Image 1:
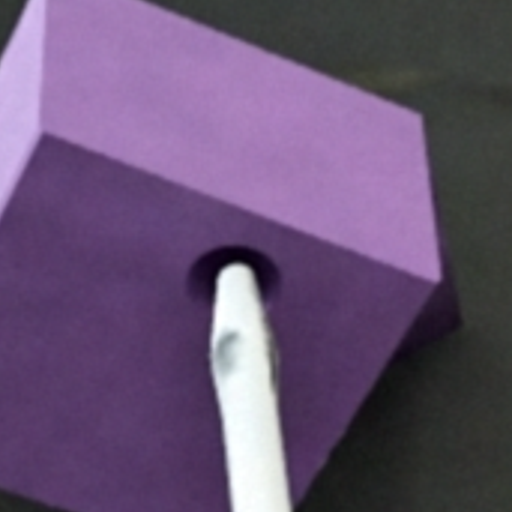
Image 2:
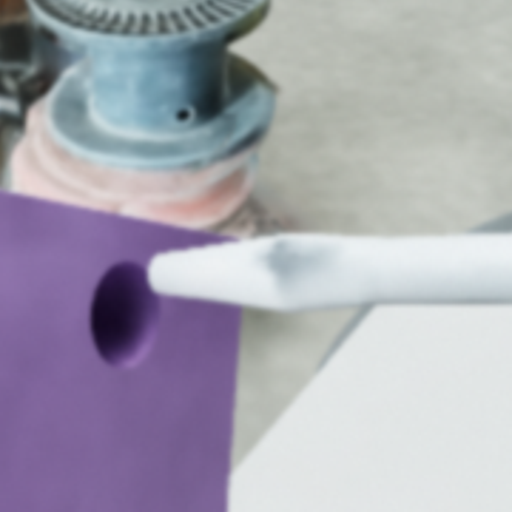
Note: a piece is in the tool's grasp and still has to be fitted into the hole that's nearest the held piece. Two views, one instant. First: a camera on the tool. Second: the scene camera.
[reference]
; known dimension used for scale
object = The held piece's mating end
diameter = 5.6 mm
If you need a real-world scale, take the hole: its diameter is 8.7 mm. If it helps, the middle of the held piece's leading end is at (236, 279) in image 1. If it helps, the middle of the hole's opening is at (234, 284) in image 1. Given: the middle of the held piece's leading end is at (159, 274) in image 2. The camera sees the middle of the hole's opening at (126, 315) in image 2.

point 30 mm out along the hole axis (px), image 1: (240, 503)
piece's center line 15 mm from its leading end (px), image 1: (248, 381)
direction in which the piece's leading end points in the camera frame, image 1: [-0.12, -0.67, 0.73]
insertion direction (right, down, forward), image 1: [-0.07, -0.70, 0.71]
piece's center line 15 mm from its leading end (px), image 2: (337, 268)
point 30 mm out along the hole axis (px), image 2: (495, 338)
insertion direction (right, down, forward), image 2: [-0.80, -0.05, 0.60]
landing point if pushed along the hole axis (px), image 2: (118, 272)
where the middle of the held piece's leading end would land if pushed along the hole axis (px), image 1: (236, 252)
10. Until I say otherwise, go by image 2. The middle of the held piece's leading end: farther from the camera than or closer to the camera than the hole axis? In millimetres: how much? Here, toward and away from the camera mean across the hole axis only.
1.2 mm closer
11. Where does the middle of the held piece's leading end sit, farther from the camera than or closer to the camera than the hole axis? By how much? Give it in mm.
1.2 mm closer
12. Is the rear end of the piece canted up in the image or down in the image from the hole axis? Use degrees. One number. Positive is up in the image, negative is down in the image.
3
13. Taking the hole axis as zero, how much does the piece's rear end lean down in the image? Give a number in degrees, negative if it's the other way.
-3
